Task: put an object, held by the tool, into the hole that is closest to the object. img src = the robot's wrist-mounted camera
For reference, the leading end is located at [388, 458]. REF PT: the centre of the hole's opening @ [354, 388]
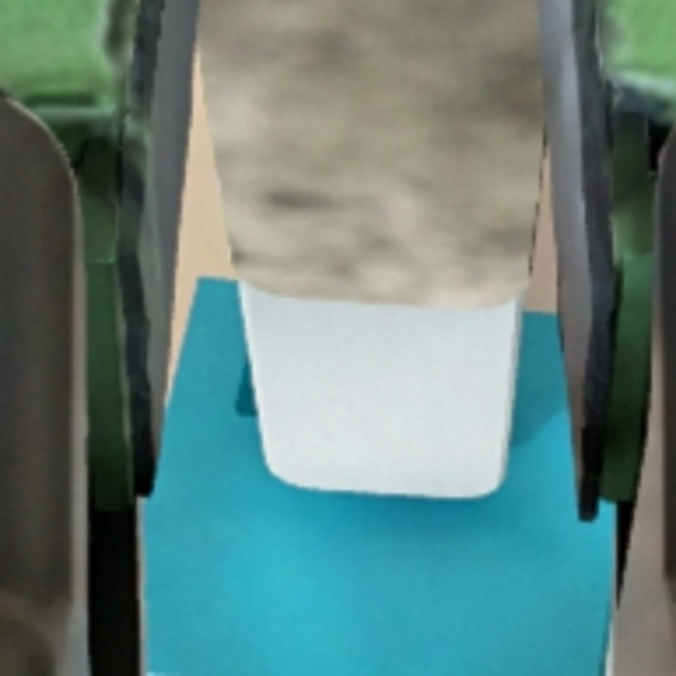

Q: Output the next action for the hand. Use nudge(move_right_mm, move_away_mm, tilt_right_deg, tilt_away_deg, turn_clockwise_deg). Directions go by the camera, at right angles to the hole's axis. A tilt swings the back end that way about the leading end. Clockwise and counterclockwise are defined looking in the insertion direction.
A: nudge(-2.1, 10.5, -3, 2, 5)
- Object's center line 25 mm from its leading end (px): [386, 343]
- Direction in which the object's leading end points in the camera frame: [-0.03, 0.49, 0.87]
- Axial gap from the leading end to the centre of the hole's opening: 0.43 cm
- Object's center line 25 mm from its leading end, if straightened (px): [368, 339]
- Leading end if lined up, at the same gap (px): [350, 369]
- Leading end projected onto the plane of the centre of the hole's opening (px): [391, 475]
